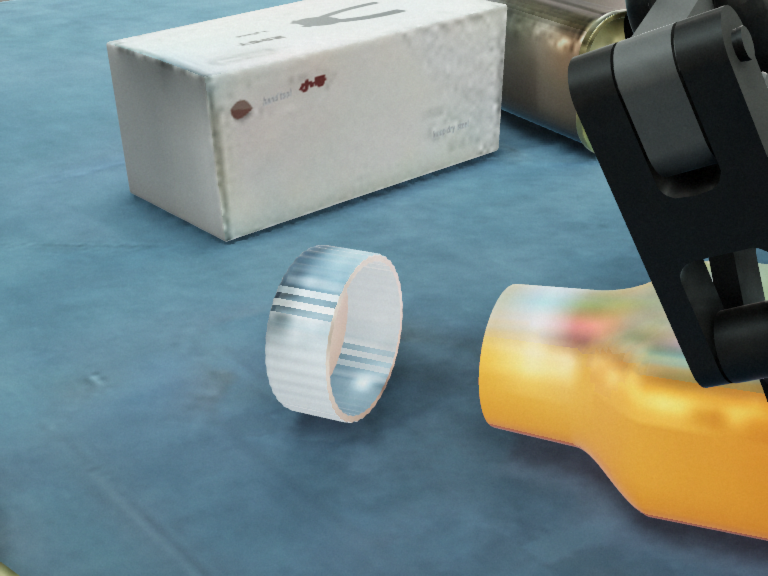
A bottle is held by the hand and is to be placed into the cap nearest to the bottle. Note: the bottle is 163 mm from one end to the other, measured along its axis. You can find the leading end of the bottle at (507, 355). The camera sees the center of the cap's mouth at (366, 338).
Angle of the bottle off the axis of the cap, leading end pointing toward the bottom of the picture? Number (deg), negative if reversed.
2

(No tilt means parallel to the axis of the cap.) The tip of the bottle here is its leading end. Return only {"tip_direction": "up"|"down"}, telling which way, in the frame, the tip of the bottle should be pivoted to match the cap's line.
{"tip_direction": "up"}

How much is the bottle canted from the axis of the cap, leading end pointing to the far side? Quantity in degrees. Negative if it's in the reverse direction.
1

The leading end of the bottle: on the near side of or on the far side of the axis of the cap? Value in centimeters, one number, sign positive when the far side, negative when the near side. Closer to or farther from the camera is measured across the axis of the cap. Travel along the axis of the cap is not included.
0.29

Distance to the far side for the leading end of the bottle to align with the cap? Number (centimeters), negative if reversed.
-0.29

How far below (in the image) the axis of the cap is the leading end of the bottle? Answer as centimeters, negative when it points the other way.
-0.22

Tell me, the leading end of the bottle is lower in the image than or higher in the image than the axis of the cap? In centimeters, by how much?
0.22 cm higher
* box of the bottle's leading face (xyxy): [478, 283, 533, 427]
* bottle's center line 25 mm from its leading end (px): (613, 372)
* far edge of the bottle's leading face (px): (530, 360)
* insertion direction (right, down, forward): [-0.90, -0.16, 0.41]
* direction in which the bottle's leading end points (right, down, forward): [-0.89, -0.12, 0.43]
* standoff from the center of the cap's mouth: 3.40 cm
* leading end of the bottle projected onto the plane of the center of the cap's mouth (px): (373, 330)
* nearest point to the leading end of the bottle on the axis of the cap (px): (501, 364)
